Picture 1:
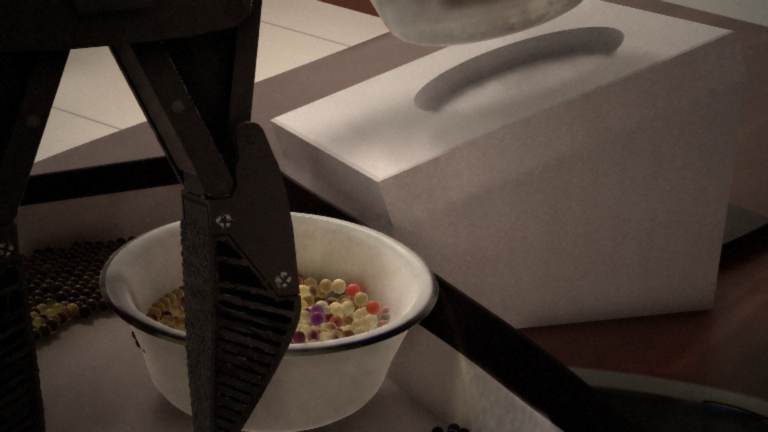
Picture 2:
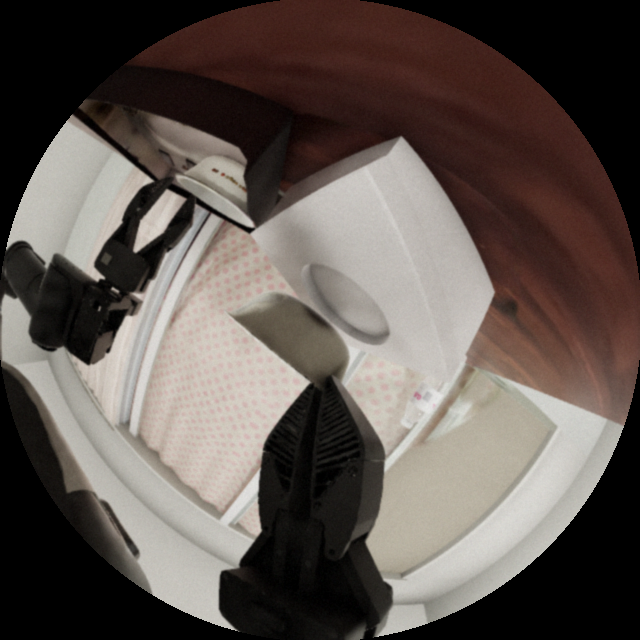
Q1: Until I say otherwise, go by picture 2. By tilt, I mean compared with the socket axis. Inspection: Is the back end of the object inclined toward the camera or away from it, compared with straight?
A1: The back end is inclined 2° away from the camera.
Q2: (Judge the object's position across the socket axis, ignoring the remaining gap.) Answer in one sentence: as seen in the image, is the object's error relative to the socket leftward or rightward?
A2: Its error is leftward.
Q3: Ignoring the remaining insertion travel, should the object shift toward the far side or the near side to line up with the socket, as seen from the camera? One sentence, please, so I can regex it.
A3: It should shift toward the near side.
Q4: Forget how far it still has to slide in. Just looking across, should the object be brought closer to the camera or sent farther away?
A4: closer
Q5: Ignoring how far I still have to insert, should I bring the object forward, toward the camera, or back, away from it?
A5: I should bring it forward.
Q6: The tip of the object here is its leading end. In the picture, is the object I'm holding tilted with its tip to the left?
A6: Yes
